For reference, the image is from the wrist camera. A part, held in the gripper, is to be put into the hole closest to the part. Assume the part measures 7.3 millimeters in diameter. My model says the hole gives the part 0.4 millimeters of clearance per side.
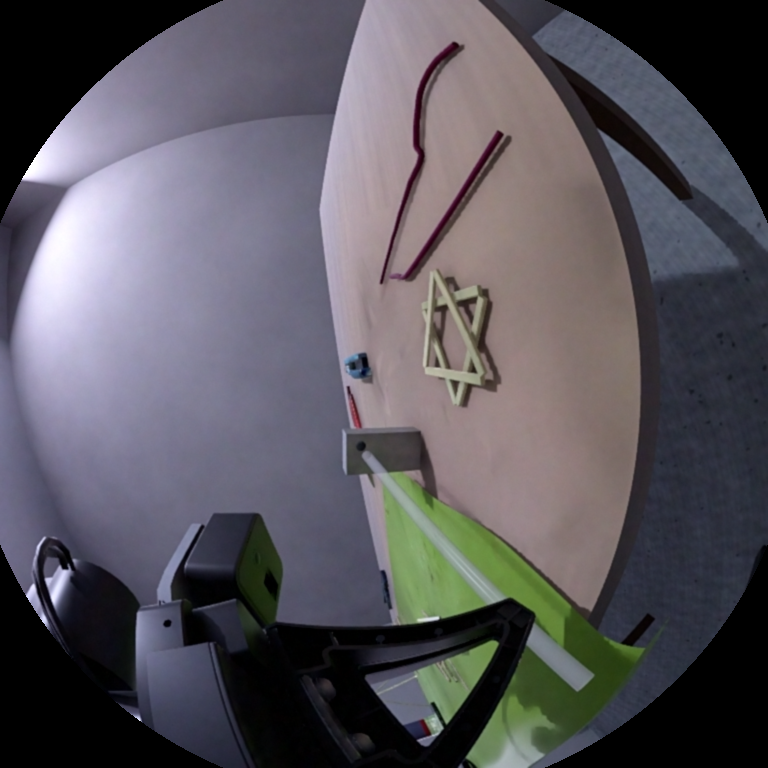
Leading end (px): [366, 455]
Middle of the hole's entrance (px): [361, 446]
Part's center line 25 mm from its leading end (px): [378, 469]
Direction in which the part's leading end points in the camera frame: [-0.38, -0.19, 0.90]
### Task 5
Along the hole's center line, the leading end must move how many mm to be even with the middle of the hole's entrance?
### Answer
Can't tell exactly from this far: about 3 to 27 mm. A closer look would settle it.
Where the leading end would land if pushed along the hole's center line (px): [364, 452]
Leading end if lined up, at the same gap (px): [363, 448]
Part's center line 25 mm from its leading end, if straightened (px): [374, 465]
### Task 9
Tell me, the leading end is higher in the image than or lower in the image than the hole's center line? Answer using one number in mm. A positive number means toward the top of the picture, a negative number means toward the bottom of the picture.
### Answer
-5.3
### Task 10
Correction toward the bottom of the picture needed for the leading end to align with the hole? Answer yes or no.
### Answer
No
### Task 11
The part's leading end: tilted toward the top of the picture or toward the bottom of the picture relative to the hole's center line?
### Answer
Up
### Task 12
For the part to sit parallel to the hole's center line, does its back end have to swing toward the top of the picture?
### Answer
Yes
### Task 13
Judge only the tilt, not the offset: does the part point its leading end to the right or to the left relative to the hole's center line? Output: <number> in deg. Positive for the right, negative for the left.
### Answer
-7
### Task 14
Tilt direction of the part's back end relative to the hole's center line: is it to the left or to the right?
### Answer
Right
